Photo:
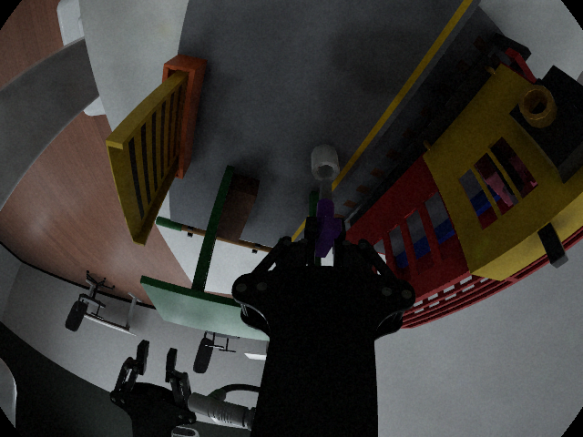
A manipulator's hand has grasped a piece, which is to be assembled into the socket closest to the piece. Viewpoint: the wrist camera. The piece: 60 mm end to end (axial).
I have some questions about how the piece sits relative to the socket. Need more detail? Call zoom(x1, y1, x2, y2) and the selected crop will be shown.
zoom(280, 140, 380, 240)
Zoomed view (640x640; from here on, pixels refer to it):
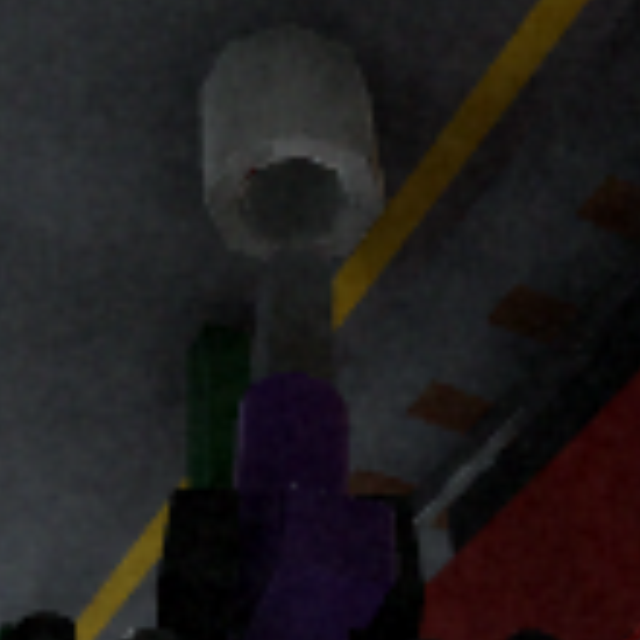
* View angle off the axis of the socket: 42°
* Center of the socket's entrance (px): [295, 204]

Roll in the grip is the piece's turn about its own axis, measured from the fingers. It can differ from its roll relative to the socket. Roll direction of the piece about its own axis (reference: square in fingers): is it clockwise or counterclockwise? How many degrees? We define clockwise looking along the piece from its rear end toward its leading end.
Unclear from this view: somewhere between 41° clockwise and 11° clockwise. I'd look again from closer, or from another side.
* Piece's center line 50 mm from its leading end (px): [288, 589]
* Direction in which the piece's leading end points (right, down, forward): [0.11, -0.79, 0.61]
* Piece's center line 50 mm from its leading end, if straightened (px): [317, 592]

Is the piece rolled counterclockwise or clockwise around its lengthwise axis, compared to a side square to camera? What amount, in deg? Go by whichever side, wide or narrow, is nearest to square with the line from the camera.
Can't tell exactly from this view: probably between 32° clockwise and 2° clockwise. A closer look or another angle would help.
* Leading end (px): [295, 265]
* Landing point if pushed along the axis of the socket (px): [291, 222]

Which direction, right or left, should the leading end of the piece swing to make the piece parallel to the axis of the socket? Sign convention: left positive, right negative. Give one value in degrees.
4

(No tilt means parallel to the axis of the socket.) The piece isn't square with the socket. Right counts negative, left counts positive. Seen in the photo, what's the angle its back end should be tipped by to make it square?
-4°
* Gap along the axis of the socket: 8.1 mm

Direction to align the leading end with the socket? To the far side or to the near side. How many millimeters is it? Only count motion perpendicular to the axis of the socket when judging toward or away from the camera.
Near side, 3.2 mm
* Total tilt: 4°
